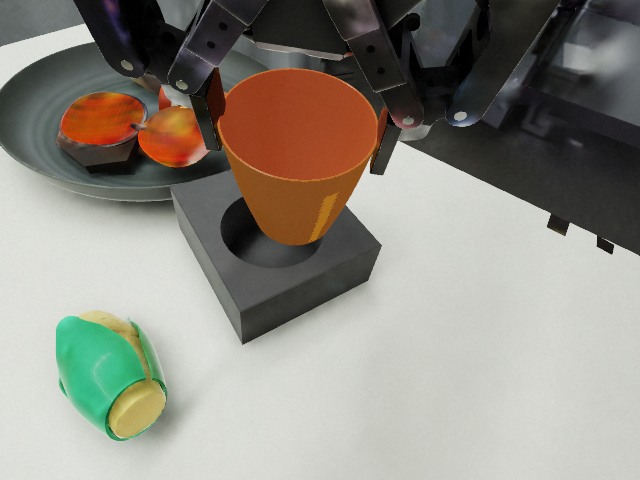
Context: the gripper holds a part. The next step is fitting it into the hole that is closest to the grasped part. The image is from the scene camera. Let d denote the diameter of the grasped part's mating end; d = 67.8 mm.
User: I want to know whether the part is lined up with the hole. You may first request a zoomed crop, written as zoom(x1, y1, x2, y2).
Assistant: zoom(130, 40, 430, 340)
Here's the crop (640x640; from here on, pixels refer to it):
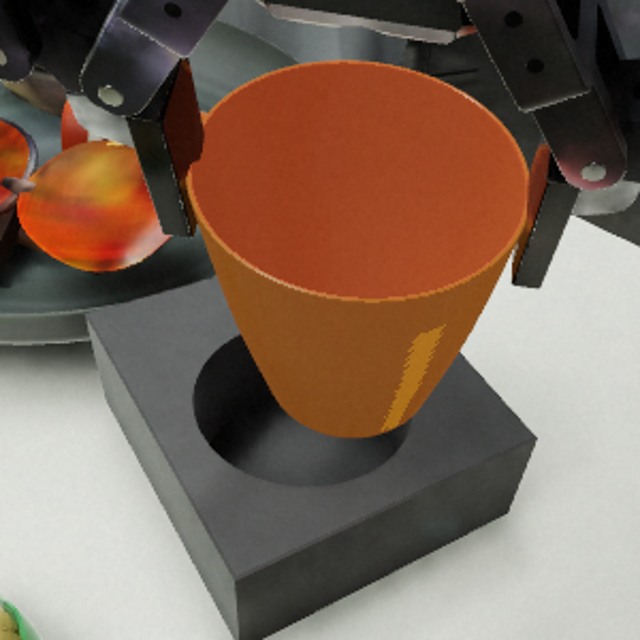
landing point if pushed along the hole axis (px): (348, 388)
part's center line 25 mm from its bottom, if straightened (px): (356, 308)
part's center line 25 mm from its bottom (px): (353, 318)
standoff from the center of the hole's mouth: 9.1 mm
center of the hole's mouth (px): (305, 396)
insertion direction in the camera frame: [-0.13, 0.64, 0.76]
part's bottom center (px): (350, 368)

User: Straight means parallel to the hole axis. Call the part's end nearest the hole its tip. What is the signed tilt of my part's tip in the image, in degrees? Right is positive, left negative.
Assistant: 1.8°

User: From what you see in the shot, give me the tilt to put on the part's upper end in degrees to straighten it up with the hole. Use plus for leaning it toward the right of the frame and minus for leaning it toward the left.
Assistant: 1.8°

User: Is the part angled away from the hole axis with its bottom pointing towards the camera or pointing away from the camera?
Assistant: away

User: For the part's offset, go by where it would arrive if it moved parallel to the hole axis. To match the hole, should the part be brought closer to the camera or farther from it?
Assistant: Closer
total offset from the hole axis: 14.1 mm
